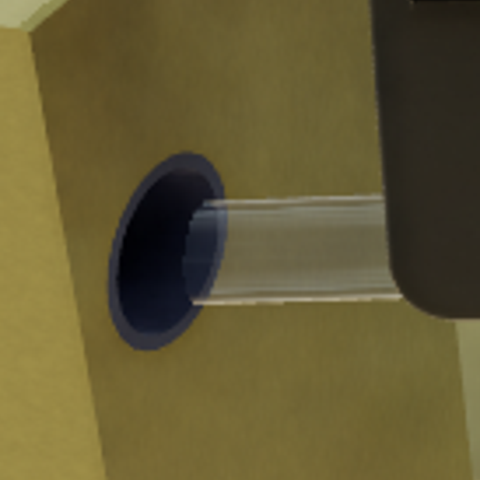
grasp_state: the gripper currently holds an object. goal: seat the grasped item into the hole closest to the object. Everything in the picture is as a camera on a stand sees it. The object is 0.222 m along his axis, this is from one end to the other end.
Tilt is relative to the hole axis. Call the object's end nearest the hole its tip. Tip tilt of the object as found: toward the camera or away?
As found, the tip is tilted 11° toward the camera.
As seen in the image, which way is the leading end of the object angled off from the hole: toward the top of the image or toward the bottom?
bottom
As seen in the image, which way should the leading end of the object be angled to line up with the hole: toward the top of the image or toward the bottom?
top
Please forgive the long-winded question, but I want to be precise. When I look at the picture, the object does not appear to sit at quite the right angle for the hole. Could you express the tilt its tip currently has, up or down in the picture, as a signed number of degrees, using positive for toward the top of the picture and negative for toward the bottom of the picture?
-8°
